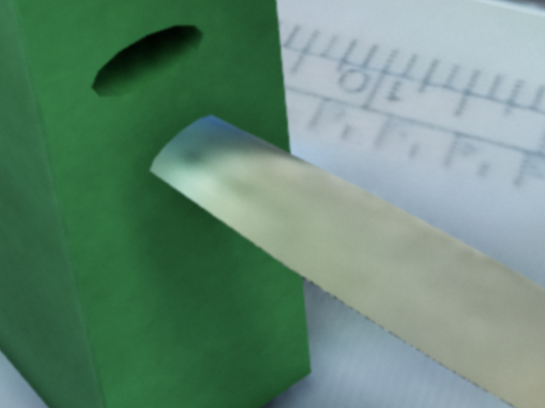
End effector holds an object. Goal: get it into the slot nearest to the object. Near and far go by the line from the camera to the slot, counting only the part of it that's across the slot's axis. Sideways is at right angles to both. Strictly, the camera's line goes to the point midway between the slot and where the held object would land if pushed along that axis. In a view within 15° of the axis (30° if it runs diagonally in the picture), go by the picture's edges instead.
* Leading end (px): [183, 144]
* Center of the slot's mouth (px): [148, 60]
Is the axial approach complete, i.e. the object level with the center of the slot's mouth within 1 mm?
No
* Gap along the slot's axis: 5.3 mm
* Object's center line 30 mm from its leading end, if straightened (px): [397, 333]
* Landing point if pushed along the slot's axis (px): [150, 115]
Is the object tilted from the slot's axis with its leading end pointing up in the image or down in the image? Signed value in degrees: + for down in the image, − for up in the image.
10
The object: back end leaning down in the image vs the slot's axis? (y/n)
No
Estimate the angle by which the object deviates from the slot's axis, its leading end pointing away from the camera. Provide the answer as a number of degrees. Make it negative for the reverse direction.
-7
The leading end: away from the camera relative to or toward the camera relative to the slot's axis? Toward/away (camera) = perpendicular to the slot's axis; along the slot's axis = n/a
Away
